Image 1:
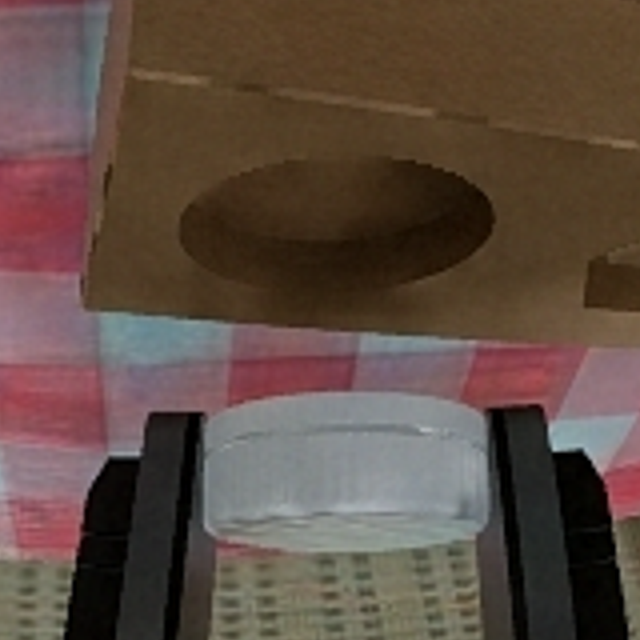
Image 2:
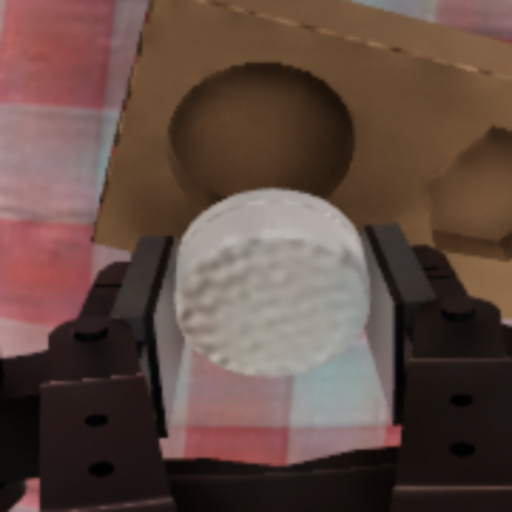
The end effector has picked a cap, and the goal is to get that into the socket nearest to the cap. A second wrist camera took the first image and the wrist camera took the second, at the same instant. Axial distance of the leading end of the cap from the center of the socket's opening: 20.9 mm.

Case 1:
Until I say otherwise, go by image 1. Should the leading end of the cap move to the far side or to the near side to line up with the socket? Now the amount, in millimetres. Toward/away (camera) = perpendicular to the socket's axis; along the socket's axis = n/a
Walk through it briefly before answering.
Image 1: leading end at [345, 431], socket at [336, 235]
Image 2: leading end at [270, 266], socket at [260, 147]
Let g be the gap along the axis, d the offset away from image 1's camera, and s the offset to the right in image 1
s ≈ 0.3 mm
In image 1 it looks 24.9 mm out along the axis: 0.91 g + 0.42 d = 24.9
In image 2 it looks 22.9 mm out along the axis: 0.53 g + 0.85 d + 0.02 s = 22.9
Solving: g = 21.0 mm, d = 13.9 mm
Final answer: Near side, 13.9 mm
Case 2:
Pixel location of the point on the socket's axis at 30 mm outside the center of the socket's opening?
[344, 483]
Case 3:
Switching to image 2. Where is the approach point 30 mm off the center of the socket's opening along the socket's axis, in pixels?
[268, 238]
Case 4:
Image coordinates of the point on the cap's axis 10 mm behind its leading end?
[272, 299]
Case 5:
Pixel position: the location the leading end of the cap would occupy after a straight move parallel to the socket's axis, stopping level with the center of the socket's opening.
[265, 203]
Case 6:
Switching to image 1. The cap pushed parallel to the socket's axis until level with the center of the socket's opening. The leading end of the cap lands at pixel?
[340, 279]
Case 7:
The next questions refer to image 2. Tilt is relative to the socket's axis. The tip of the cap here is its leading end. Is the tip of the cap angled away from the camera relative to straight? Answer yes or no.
yes
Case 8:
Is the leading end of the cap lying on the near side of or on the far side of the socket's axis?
Far side
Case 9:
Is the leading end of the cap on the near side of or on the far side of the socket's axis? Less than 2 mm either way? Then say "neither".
Far side
